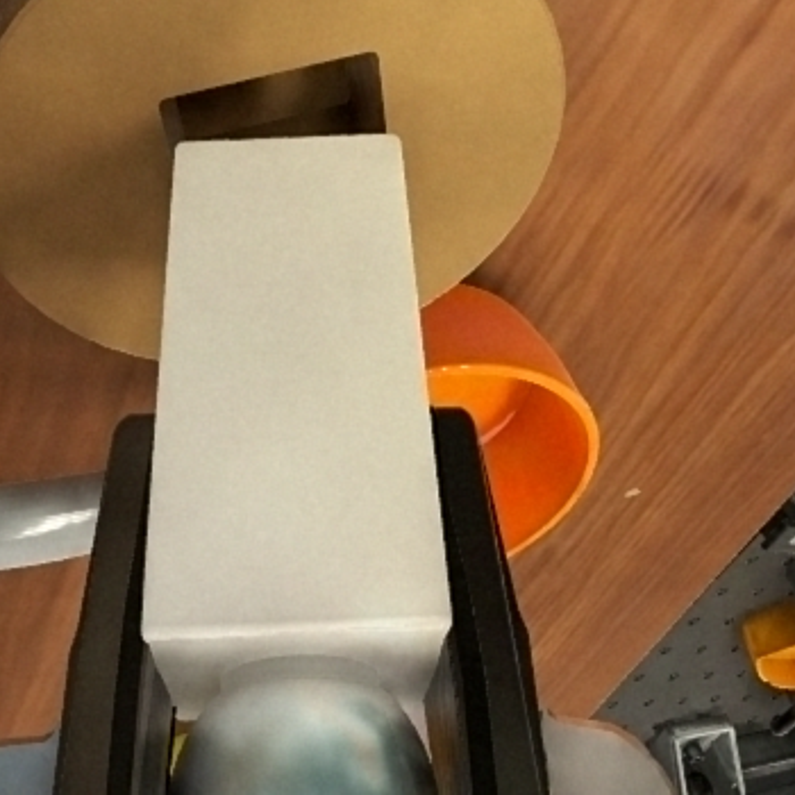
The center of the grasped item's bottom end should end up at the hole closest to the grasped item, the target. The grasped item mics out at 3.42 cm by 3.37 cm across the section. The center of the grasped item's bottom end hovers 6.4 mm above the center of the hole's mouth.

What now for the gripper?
Swing the grasped item's rear end 11 degrees to the right and 7 degrees nearer to the camera, pivoting on its leading end. Roll it 5 degrees anticlockwise, as seen from its rear end. Shift the grasped item 0.8 mm to the right and 3.8 mm nearer to the camera. Then guide it straight in.

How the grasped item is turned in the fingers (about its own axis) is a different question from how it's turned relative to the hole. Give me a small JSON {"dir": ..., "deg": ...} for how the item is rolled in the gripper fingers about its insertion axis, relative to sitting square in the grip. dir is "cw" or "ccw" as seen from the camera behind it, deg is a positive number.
{"dir": "ccw", "deg": 2}

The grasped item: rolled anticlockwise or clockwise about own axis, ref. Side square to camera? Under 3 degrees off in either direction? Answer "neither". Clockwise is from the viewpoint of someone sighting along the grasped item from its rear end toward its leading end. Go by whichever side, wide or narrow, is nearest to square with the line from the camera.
neither

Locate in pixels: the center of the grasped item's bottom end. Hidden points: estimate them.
x=291, y=206

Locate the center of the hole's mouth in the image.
x=284, y=160

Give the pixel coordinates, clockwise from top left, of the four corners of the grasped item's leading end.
x=174, y=139, x=400, y=130, x=392, y=265, x=197, y=272

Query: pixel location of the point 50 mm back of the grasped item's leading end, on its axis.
x=298, y=592

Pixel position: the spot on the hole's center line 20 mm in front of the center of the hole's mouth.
x=309, y=255

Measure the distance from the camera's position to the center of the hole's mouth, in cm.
14.1 cm

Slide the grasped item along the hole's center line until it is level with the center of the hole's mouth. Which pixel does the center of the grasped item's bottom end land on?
x=284, y=178
